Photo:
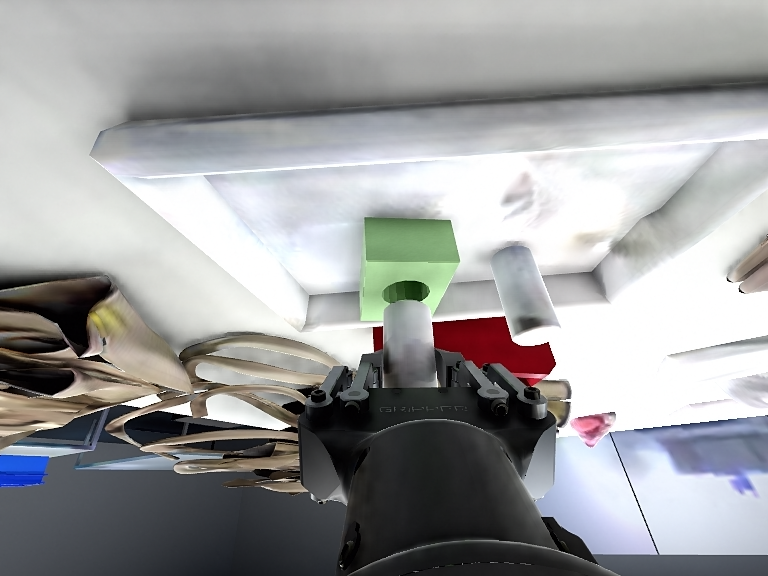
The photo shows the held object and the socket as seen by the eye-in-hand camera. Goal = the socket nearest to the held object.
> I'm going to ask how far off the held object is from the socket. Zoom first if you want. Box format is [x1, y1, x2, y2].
[300, 220, 500, 420]
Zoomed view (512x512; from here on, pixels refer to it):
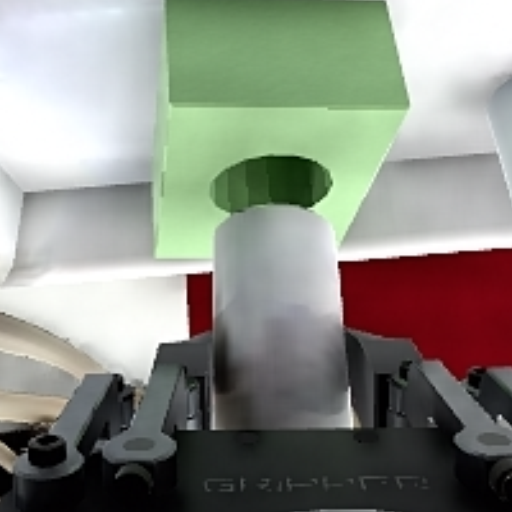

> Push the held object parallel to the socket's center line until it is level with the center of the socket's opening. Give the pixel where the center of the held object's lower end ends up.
[268, 185]

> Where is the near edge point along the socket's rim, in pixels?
[266, 155]

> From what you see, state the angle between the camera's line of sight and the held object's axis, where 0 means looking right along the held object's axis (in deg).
62.3°

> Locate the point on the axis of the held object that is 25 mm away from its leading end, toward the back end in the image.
[277, 308]

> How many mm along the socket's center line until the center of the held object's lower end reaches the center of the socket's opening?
15 mm

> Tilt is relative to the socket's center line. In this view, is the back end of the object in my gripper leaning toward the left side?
Yes

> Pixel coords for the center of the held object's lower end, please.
[273, 229]

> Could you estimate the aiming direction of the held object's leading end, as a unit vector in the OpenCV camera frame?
[-0.01, -0.85, 0.53]

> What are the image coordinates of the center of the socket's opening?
[270, 188]

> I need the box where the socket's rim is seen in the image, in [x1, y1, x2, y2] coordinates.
[208, 154, 333, 218]

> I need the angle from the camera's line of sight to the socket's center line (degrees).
59.5°

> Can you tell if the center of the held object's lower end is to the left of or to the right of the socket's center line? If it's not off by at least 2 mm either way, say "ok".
ok
